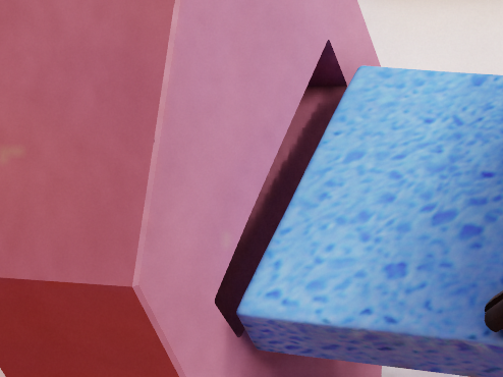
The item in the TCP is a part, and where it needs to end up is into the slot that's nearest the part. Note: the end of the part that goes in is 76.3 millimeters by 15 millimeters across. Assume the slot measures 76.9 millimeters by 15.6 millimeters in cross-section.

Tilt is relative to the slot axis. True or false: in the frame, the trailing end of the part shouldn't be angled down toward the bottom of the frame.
True
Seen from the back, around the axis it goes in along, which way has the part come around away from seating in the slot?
Clockwise
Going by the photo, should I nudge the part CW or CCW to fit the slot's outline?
Nudge it 2° CCW.
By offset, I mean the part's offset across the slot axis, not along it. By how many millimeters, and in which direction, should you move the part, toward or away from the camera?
6 mm toward the camera
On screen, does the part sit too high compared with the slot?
No
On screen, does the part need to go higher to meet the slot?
Yes
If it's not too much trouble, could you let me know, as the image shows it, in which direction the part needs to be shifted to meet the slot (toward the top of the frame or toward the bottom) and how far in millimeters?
Toward the top of the frame, 4 mm
